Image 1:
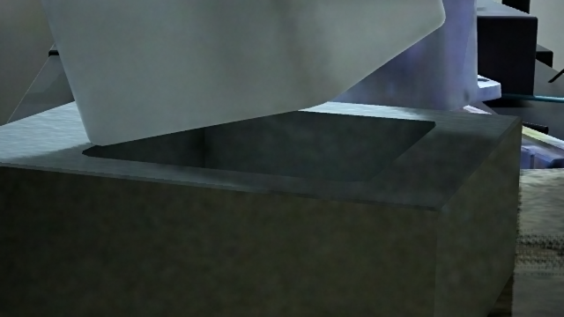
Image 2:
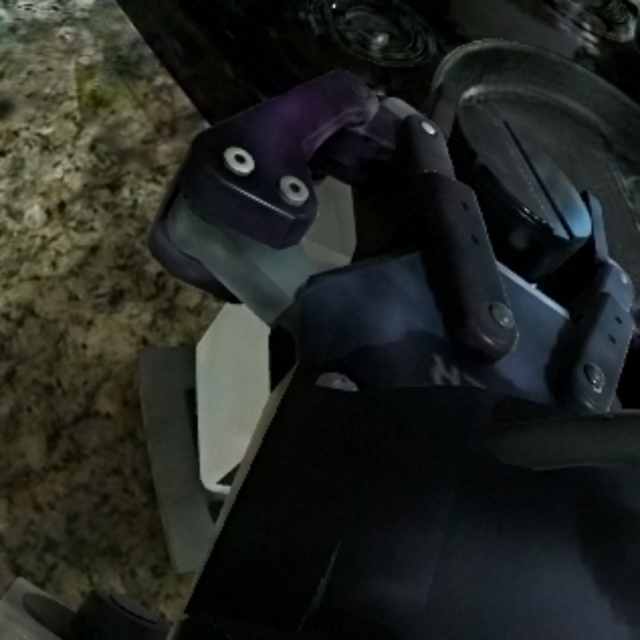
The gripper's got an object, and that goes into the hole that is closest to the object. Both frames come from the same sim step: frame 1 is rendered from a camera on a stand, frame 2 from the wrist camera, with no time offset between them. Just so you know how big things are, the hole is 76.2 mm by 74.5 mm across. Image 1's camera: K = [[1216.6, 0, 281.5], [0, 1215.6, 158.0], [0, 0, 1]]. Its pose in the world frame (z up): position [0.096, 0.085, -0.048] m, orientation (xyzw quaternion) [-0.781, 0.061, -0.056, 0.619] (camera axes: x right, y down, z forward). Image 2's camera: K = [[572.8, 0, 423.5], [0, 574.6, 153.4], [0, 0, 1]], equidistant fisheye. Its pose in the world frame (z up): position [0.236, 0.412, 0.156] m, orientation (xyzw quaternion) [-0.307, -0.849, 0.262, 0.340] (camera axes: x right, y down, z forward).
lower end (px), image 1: (275, 83)
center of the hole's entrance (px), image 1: (269, 137)
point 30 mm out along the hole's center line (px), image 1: (271, 23)
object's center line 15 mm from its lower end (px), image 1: (257, 28)
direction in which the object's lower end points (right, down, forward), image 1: [0.30, 0.93, 0.22]
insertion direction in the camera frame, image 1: [-0.01, 0.97, 0.23]
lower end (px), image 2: (269, 424)
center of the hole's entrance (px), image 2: (270, 438)
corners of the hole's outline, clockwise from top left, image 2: (180, 372), (321, 359), (363, 498), (212, 527)
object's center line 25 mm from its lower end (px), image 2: (295, 401)
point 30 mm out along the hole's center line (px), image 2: (283, 422)
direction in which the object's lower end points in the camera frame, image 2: [-0.61, 0.70, 0.39]
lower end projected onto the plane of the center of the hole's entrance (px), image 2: (263, 432)
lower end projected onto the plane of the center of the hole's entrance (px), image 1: (274, 140)
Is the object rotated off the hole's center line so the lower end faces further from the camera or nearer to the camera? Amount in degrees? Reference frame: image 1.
0°
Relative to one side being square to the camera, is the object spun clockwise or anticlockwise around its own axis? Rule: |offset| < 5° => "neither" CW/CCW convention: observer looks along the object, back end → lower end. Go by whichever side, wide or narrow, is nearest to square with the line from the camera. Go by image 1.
clockwise
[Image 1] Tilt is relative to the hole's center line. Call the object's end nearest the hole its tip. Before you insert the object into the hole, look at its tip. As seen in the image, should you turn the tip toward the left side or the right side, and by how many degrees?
The left side, 18 degrees
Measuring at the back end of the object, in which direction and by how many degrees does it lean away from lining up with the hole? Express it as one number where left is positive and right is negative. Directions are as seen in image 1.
+18°
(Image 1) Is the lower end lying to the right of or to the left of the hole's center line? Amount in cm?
0.1 cm right
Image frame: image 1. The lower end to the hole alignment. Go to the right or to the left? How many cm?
0.1 cm left
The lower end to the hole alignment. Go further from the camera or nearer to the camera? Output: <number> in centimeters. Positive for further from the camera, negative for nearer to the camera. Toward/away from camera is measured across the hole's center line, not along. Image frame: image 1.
0.4
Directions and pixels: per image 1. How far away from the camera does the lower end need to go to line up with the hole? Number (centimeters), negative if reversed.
0.4
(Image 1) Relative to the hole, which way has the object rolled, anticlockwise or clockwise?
clockwise
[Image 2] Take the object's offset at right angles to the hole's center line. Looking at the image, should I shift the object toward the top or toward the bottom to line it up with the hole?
Shift it toward the bottom of the image.
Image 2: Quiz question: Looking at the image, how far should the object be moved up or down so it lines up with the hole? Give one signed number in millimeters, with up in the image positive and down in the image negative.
-2 mm
